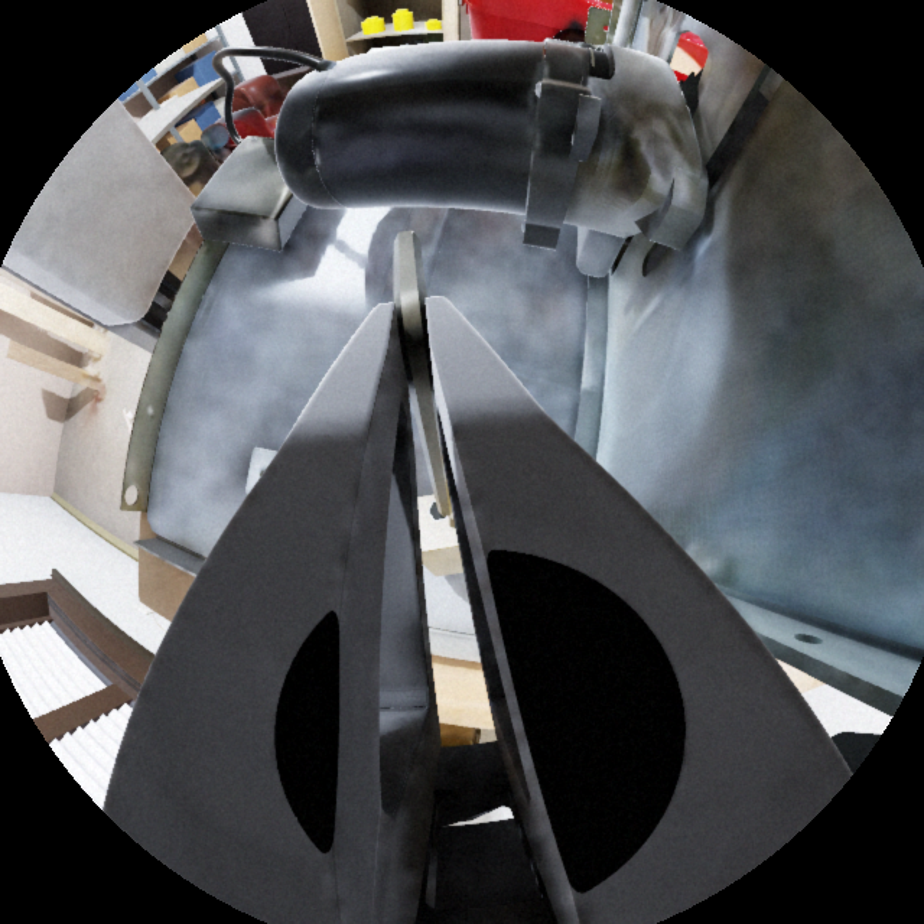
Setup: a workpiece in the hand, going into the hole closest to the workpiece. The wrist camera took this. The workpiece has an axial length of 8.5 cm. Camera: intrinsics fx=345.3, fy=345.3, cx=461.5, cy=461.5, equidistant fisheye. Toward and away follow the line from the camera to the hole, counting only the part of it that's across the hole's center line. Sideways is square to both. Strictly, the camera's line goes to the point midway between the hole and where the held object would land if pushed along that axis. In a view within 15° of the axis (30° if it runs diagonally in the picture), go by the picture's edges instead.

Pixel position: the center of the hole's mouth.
x=439, y=510

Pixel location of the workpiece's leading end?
x=445, y=510

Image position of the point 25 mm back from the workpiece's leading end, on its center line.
x=440, y=479

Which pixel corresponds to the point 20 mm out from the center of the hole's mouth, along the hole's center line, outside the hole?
x=428, y=487

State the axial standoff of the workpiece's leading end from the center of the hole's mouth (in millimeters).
7.2

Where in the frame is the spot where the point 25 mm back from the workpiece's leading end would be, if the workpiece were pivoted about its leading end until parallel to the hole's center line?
x=431, y=478

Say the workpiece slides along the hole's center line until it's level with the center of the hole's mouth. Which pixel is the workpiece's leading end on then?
x=448, y=517

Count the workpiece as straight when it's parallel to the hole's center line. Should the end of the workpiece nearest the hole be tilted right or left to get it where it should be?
right

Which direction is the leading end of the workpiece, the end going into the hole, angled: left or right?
left

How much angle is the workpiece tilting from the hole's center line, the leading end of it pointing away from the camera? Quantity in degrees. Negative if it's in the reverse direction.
3

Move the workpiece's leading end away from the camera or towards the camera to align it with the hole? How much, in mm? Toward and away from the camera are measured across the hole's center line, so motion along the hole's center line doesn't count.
4.3 mm away

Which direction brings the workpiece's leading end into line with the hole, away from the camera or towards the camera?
away

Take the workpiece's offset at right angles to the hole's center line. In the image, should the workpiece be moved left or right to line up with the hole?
Left

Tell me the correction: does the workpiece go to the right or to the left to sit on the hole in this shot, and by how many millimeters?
To the left, 2.2 millimeters
